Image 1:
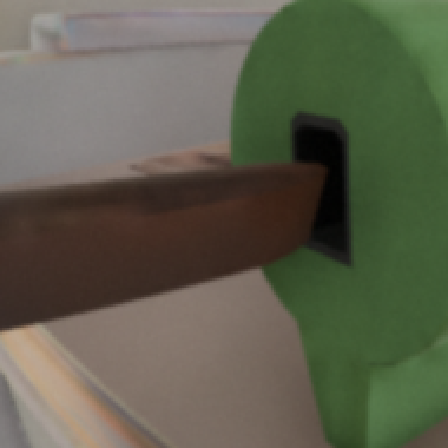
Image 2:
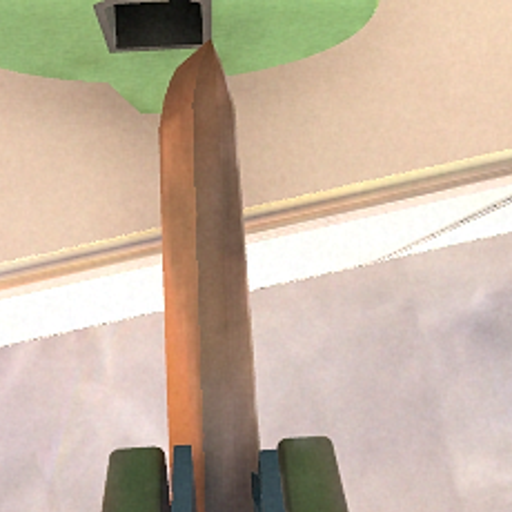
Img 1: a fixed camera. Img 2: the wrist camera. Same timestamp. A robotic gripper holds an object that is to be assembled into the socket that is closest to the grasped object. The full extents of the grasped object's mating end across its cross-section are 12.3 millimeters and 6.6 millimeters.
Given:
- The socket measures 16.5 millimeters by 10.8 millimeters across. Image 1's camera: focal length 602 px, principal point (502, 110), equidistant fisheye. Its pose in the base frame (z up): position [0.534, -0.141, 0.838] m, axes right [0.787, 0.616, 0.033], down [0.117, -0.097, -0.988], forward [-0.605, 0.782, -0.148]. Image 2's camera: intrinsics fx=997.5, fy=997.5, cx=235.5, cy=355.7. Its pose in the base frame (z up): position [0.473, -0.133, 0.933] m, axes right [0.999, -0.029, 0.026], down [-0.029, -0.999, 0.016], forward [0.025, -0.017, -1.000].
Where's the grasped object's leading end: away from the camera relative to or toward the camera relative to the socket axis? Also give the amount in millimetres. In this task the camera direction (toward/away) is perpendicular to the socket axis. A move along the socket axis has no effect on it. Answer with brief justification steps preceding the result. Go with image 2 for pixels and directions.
Image 2: leading end at (193, 52), socket at (156, 25)
Image 1: leading end at (318, 202), socket at (319, 187)
Let g be the gap along the axis, d the offset away from image 2's camera, and s the offset to the right in image 2
s ≈ 4.1 mm
In image 2 it looks 3.2 mm out along the axis: 0.95 g + 0.3 d - 0.01 s = 3.2
In image 1 it looks 1.9 mm across the axis (down is positive): 0.94 d + 0.35 s = 1.9
Solving: g = 3.3 mm, d = 0.5 mm
Final answer: away, 0.5 mm
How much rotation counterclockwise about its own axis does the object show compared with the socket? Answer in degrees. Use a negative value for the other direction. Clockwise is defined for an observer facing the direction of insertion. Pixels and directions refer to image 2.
-23
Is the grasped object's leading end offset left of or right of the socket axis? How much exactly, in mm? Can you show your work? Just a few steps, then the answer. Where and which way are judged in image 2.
Leading end at (193, 52), socket at (156, 25)
Gap along the axis ≈ 3.2 mm
Pushed straight in, it lands at (191, 25)
Its miss has a component of 35.4 px right
Scale that way ≈ 8.55 px/mm
Offset = 35.4 / 8.55 = 4.1 mm
Final answer: right, 4.1 mm
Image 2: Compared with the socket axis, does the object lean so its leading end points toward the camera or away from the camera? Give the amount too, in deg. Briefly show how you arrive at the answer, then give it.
If it were straight, the object would be seen about 74° from end-on
It's seen about 72° from end-on
Its back end leans 74 - 72 = 2° toward the camera, so its leading end points away from the camera
Final answer: away, 2°
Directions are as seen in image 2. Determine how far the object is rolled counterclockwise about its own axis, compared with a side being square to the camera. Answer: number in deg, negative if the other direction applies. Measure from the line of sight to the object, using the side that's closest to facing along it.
-22
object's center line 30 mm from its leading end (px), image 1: (90, 245)
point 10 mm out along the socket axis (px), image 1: (257, 201)
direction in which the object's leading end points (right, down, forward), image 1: [0.60, -0.06, 0.80]
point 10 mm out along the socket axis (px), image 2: (161, 111)
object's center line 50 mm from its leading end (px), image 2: (216, 478)
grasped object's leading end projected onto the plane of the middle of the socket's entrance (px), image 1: (338, 197)
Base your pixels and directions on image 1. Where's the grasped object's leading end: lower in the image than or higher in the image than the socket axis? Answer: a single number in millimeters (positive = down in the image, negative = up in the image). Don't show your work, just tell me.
1.9
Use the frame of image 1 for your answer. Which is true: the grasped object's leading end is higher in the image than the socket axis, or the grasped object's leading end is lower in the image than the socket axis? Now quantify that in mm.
lower, 1.9 mm
